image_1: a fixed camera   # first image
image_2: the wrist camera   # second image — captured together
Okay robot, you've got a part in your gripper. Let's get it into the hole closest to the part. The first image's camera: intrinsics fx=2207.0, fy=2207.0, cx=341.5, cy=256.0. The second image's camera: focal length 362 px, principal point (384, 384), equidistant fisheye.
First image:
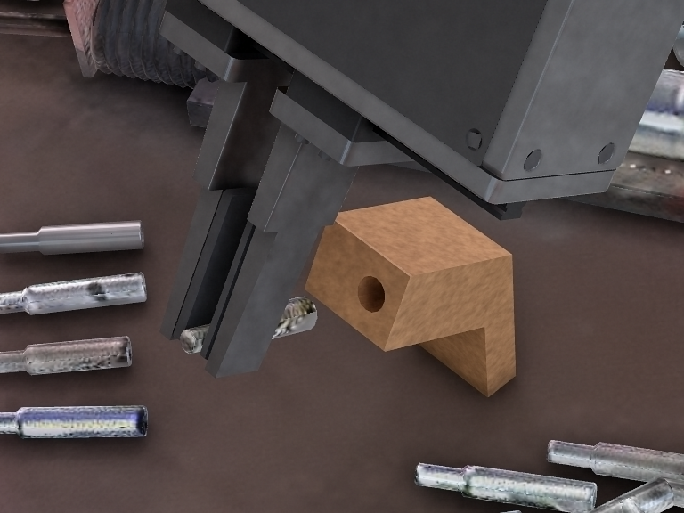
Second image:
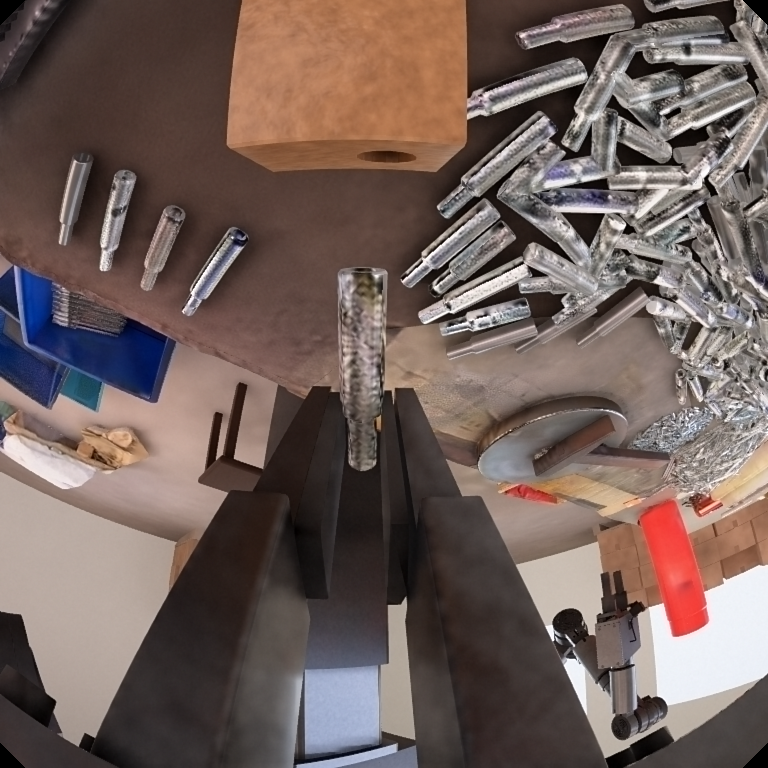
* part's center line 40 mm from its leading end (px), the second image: (362, 456)
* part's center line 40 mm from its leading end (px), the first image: (193, 340)
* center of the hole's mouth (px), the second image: (386, 157)
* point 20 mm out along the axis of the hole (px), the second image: (383, 274)
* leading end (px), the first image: (306, 313)
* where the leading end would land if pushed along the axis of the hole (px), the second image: (365, 161)

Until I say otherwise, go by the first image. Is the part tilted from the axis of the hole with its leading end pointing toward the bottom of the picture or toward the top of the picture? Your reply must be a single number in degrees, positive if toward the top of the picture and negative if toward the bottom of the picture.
1
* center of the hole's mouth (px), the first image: (371, 294)
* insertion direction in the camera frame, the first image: [0.68, -0.14, 0.72]

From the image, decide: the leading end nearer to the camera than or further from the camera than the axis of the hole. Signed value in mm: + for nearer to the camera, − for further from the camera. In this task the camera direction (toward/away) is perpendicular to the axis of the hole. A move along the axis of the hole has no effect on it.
-5.6

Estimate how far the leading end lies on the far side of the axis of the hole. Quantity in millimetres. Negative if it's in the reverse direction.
5.6
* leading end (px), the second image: (362, 269)
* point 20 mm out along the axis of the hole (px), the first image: (319, 305)
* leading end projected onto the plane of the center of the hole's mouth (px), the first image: (357, 301)

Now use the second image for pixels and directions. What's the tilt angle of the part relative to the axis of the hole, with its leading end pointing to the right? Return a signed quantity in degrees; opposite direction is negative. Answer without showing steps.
0

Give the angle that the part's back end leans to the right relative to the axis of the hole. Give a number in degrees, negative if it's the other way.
0

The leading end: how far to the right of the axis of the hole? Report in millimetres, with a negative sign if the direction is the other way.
-3.5

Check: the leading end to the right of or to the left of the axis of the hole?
left
